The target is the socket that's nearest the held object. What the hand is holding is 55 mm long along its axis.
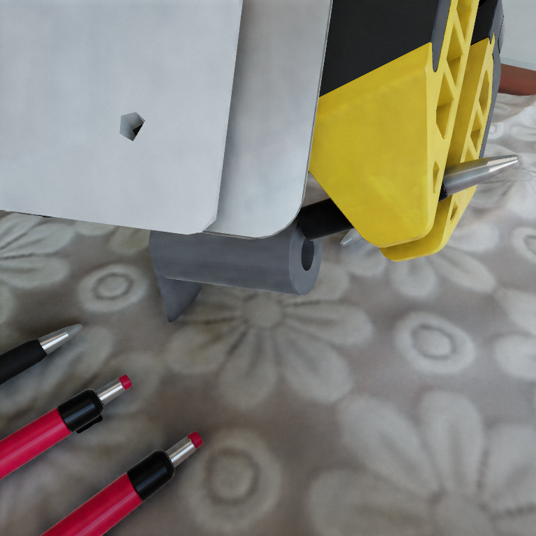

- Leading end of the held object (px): (307, 223)
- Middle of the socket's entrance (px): (308, 253)
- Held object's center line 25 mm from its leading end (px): (387, 199)
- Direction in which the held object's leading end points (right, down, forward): [-0.81, 0.21, 0.54]
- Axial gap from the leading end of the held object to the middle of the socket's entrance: 2 mm
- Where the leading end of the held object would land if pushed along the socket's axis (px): (300, 223)
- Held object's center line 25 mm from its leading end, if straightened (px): (391, 227)
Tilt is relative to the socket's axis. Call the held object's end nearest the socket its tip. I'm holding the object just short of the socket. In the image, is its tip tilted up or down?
Down
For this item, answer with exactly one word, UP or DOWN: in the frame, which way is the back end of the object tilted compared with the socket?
UP
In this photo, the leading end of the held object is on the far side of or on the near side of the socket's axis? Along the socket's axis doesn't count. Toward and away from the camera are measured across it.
Near side
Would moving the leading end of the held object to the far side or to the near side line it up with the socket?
Far side
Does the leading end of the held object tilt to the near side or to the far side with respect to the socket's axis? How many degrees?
6.4° to the far side
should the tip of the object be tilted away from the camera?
no
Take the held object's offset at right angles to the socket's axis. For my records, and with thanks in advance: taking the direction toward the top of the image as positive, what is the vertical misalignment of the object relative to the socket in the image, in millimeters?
+9 mm
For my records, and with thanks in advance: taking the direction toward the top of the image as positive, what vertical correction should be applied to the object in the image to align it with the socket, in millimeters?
-9 mm
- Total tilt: 18.4°
